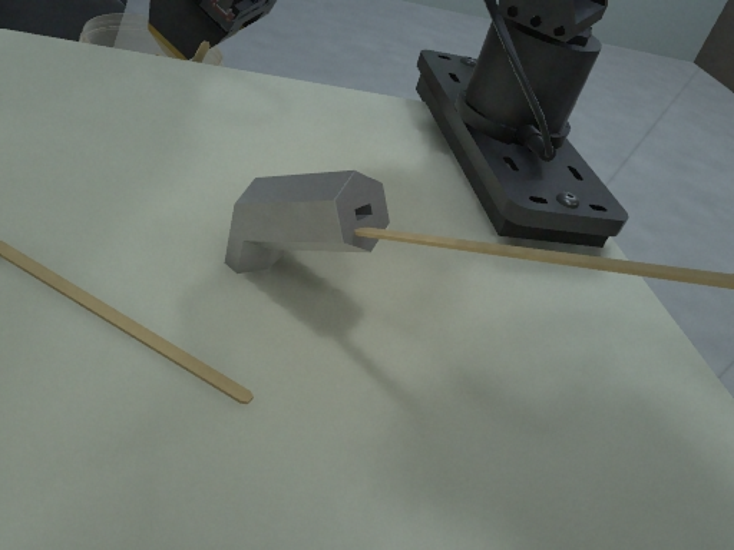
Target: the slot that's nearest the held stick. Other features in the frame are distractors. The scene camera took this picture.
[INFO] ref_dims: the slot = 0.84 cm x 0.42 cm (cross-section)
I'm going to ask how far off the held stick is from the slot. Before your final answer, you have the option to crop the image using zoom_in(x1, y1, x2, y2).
zoom_in(300, 170, 450, 320)
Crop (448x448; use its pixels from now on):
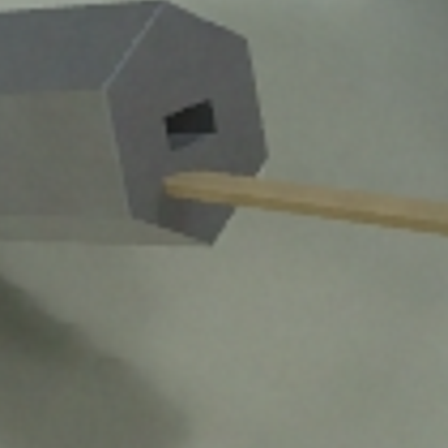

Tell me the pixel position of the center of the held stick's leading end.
[173, 181]

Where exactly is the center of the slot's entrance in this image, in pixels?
[190, 125]

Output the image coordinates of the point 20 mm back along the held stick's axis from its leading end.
[299, 198]

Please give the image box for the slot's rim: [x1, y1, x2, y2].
[163, 98, 217, 152]

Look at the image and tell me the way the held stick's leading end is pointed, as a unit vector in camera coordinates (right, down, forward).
[-0.68, -0.14, 0.72]

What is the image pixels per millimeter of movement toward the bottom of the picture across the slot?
8.7

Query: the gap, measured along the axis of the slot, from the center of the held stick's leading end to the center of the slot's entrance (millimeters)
2

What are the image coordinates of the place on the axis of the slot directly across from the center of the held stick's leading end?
[204, 124]

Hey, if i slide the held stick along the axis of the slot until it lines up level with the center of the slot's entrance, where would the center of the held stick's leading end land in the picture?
[160, 181]

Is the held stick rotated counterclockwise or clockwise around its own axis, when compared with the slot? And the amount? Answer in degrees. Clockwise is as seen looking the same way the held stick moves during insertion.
Unclear from this view: somewhere between 16 degrees clockwise and 16 degrees counterclockwise. A closer look or another angle would help.

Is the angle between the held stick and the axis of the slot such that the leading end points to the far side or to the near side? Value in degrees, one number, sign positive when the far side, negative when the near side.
5

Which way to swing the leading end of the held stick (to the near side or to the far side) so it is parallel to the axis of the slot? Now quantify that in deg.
5 degrees to the near side

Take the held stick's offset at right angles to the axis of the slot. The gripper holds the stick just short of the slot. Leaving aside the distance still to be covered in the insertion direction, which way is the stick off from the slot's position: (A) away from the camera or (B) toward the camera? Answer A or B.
B

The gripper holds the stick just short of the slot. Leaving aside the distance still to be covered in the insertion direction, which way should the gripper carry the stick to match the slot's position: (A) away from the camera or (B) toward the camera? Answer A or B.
A

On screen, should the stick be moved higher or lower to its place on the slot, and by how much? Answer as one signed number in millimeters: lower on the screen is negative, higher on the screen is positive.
+6 mm

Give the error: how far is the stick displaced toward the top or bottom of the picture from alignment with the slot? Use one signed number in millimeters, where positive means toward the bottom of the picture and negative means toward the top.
+6 mm

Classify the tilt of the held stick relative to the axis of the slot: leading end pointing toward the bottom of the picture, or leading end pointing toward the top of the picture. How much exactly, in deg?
5 degrees up

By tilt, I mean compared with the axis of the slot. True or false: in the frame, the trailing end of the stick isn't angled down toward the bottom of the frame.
False
